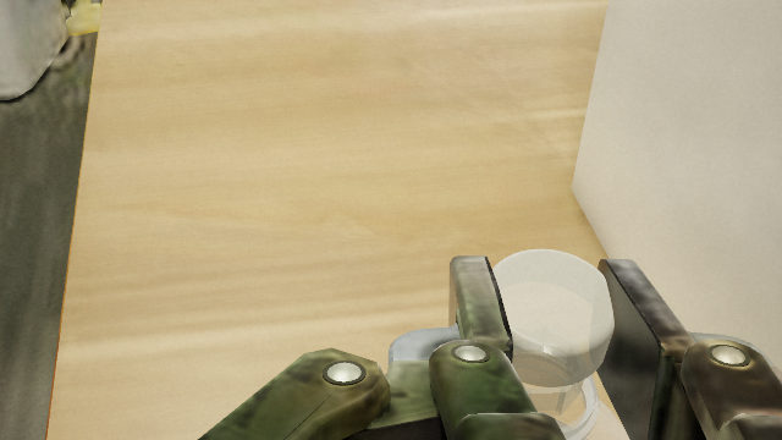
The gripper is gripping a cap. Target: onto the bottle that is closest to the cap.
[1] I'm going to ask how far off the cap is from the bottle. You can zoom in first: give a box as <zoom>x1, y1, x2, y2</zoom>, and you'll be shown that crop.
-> <zoom>390, 160, 670, 440</zoom>
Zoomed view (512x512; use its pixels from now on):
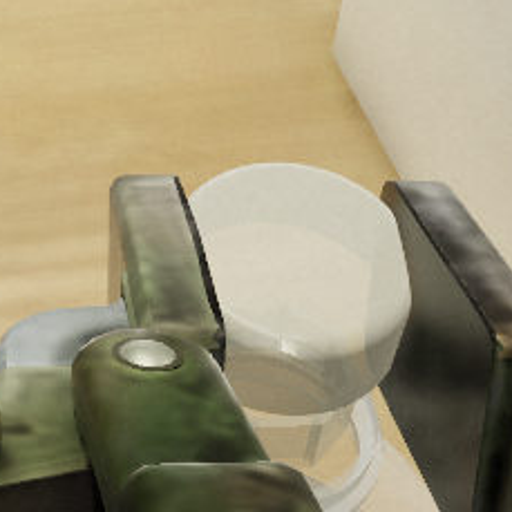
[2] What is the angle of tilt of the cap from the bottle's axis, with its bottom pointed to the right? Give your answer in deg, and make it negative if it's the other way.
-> -1
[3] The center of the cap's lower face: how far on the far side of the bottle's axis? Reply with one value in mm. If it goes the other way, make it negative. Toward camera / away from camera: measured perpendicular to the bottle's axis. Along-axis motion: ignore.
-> -6
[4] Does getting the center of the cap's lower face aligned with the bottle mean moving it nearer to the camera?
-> no
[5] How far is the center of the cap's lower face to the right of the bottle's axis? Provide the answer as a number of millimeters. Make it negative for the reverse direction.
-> 0
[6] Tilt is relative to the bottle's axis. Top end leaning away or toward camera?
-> toward
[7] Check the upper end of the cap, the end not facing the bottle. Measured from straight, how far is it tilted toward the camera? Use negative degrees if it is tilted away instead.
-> 5°
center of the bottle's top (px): x=271, y=360
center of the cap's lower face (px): x=278, y=314
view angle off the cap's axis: 38°
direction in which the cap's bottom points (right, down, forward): [-0.02, 0.70, 0.72]
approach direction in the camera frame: [-0.02, 0.76, 0.65]
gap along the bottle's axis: 14 mm
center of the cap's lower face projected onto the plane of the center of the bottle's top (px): x=262, y=397
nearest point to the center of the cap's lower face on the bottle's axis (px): x=288, y=277
